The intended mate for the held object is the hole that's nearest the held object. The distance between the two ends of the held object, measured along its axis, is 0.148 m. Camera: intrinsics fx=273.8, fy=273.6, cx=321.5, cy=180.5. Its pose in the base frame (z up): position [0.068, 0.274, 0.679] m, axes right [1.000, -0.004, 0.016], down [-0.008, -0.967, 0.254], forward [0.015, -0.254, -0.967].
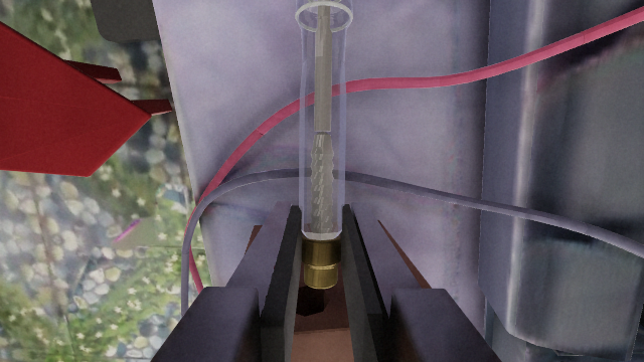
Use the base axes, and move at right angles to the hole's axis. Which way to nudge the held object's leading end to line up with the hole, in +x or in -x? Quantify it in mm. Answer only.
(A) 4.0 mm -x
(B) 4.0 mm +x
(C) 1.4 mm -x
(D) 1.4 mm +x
A

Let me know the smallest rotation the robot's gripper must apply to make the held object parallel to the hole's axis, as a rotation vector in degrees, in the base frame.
[10, 0, 1]

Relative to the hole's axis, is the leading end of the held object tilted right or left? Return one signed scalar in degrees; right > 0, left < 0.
-1

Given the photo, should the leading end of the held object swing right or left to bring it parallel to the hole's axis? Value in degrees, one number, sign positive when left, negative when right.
-1

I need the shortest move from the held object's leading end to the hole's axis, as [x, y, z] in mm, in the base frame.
[-4.0, 0.0, -4.7]

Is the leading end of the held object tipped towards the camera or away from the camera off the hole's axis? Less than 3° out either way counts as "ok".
towards

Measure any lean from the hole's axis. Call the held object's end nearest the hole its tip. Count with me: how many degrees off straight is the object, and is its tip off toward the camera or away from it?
10 degrees, toward the camera.

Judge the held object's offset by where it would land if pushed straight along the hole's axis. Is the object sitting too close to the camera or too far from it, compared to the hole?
Too close

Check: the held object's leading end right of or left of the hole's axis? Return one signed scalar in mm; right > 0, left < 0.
3.9

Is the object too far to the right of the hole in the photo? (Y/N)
Y
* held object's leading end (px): (320, 283)
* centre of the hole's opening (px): (307, 299)
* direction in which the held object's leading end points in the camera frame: [-0.01, 1.00, 0.07]
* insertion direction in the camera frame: [0.00, 0.97, 0.25]
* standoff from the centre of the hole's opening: 8.6 mm
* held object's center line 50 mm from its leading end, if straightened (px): (319, 91)
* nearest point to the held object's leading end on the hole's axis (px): (306, 273)
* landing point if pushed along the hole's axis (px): (320, 310)
